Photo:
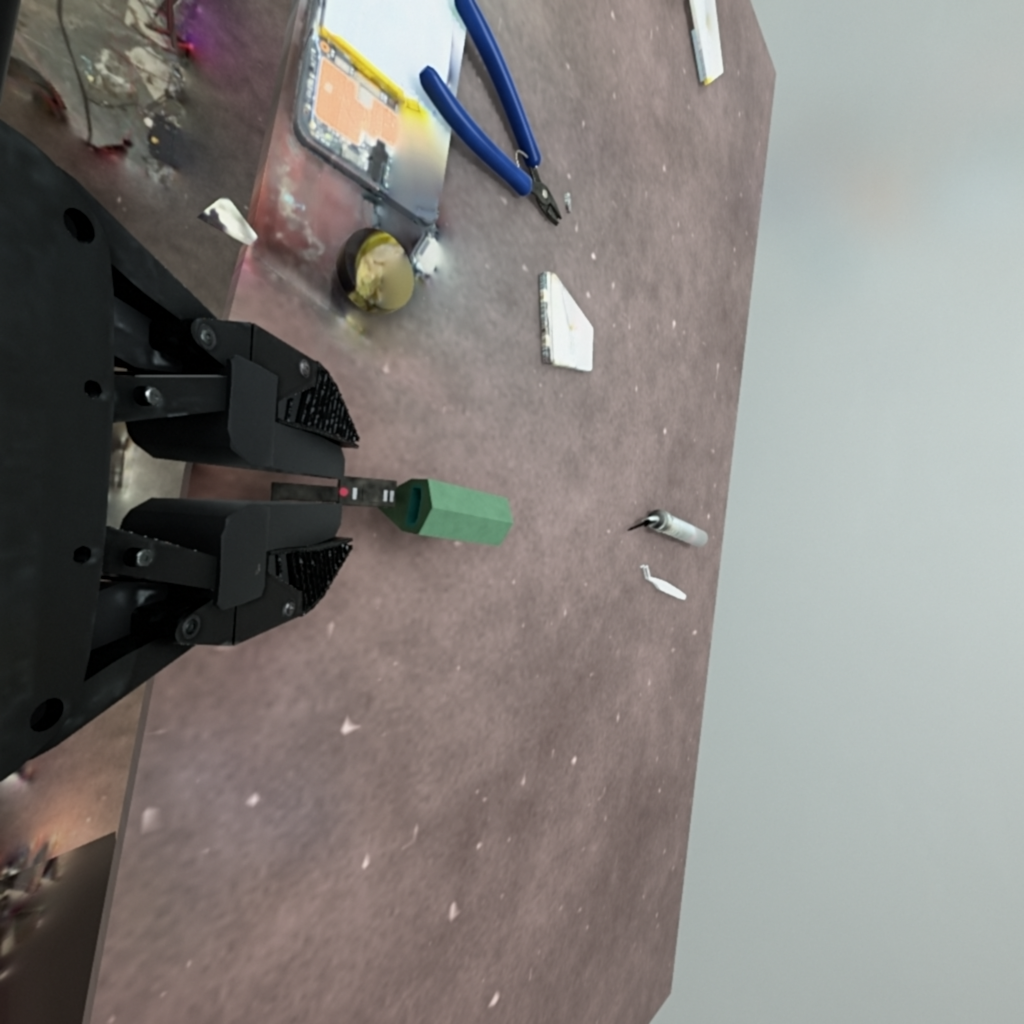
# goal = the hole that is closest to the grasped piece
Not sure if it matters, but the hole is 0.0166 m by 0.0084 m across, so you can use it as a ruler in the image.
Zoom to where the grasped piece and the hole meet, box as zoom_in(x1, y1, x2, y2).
zoom_in(260, 430, 440, 610)
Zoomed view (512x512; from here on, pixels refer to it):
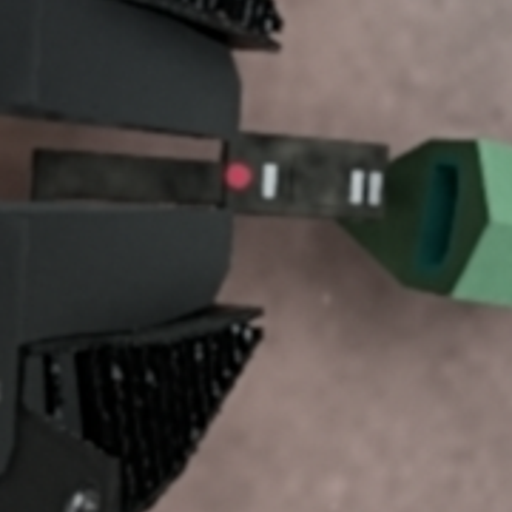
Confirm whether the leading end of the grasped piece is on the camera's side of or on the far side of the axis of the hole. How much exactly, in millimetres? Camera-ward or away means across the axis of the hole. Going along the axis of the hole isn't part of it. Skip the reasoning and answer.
Far side, 11 mm
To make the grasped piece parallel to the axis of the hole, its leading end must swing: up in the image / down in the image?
Down
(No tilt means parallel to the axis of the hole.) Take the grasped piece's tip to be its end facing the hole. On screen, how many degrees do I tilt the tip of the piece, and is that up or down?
7°, down
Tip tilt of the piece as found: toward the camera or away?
As found, the tip is tilted 9° toward the camera.
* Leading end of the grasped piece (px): (383, 182)
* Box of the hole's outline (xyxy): [419, 164, 458, 266]
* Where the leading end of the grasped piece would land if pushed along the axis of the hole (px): (408, 187)
